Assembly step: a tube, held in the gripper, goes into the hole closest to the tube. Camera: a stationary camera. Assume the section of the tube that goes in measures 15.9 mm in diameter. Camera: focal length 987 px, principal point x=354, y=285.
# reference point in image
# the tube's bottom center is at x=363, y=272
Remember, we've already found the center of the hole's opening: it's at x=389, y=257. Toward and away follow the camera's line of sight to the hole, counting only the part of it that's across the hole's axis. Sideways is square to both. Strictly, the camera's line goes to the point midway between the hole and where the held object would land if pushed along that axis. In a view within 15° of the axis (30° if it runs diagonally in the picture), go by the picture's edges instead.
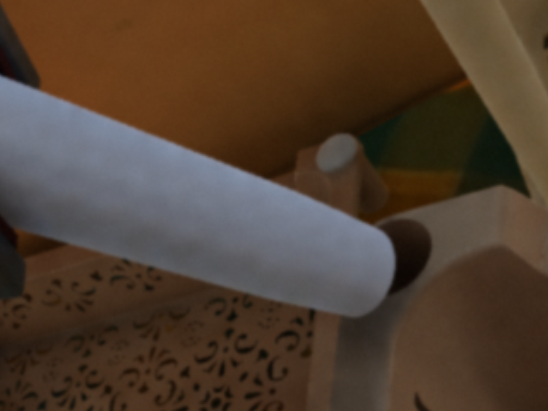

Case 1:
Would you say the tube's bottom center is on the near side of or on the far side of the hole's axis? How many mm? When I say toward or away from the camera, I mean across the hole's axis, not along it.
Near side, 6.3 mm

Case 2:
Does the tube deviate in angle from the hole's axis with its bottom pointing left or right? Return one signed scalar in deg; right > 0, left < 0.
22.0

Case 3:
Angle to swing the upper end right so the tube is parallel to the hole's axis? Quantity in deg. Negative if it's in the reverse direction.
22.0

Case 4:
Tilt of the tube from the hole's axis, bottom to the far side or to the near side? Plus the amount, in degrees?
Far side, 1.1°

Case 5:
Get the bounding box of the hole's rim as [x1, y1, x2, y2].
[349, 218, 432, 297]

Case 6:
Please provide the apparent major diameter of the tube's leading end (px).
92 px

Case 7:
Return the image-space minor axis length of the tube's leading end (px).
60 px

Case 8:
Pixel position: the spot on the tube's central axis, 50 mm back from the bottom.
x=91, y=181

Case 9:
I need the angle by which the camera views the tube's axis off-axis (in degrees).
49.2°

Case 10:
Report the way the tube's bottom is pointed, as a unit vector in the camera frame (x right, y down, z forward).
[0.72, 0.23, 0.65]

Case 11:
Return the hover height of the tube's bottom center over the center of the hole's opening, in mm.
7.5 mm

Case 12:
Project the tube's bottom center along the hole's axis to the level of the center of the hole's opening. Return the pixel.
x=384, y=296

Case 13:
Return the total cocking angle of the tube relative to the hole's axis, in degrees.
22.1°
